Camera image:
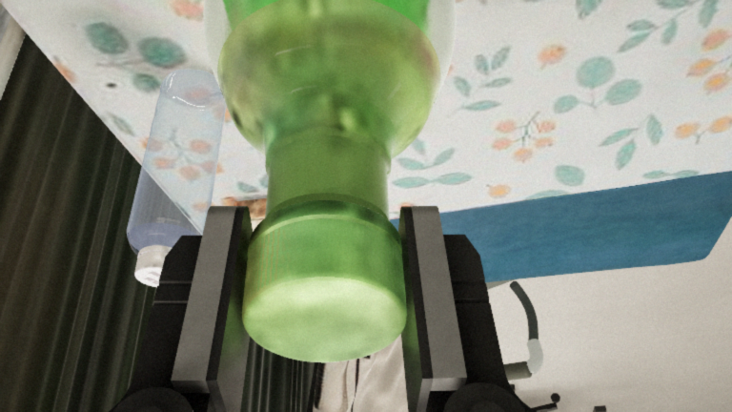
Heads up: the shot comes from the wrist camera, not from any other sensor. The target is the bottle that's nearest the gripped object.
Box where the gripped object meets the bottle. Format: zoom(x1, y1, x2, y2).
zoom(190, 130, 410, 350)
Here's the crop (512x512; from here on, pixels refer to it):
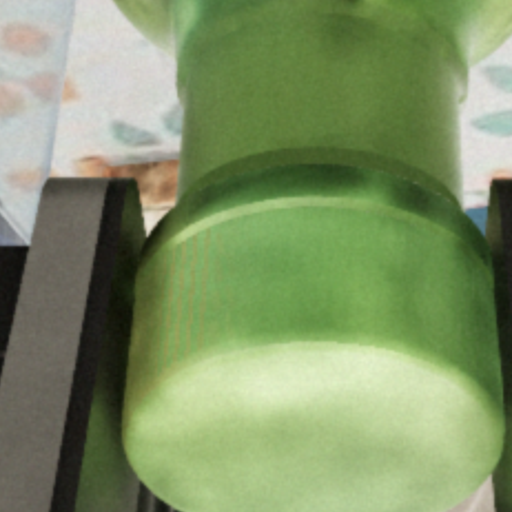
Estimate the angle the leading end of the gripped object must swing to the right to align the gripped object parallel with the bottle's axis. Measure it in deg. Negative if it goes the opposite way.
+1
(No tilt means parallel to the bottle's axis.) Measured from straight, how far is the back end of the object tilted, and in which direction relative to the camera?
9°, toward the camera
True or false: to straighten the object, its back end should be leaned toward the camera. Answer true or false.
false
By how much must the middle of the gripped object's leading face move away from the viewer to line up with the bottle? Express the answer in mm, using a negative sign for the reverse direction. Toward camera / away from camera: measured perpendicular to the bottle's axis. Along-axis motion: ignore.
0
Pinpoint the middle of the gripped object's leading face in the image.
(317, 282)
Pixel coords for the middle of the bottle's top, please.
(320, 229)
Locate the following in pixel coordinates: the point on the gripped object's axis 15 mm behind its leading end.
(315, 434)
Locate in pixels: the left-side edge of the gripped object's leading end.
(137, 280)
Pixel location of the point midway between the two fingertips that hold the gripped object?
(316, 305)
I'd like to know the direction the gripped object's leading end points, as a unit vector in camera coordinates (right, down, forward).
[-0.03, -0.74, 0.67]
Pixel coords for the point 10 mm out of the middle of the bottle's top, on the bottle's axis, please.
(317, 333)
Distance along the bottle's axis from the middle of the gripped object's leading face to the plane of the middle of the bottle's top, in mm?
5 mm
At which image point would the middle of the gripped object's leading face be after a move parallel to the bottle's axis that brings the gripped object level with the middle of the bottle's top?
(319, 231)
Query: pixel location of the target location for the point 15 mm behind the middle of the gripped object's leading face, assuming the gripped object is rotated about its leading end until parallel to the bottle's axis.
(313, 448)
